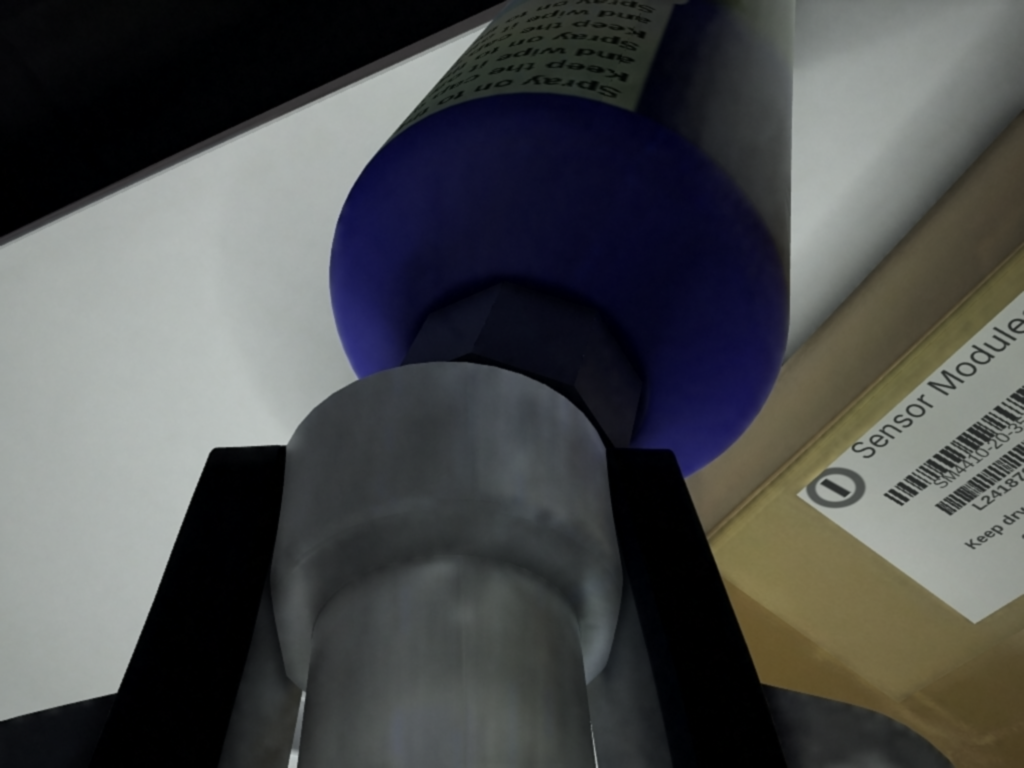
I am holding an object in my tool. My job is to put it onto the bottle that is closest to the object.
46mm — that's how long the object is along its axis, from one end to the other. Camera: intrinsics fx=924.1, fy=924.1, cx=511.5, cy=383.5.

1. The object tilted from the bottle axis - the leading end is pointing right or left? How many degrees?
left, 16°
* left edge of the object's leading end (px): (280, 459)

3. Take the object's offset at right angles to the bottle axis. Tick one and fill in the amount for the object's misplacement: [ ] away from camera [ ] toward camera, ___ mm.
Away from camera, 1 mm

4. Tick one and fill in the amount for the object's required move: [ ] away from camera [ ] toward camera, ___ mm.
Toward camera, 1 mm
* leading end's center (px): (447, 489)
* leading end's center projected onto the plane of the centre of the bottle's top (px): (461, 456)
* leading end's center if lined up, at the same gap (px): (483, 493)
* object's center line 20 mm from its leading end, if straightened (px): (366, 681)
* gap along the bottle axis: 4 mm
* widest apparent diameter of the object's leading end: 331 px
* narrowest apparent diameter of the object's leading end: 236 px
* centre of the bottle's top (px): (496, 459)
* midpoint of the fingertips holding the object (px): (446, 524)
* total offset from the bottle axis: 3 mm
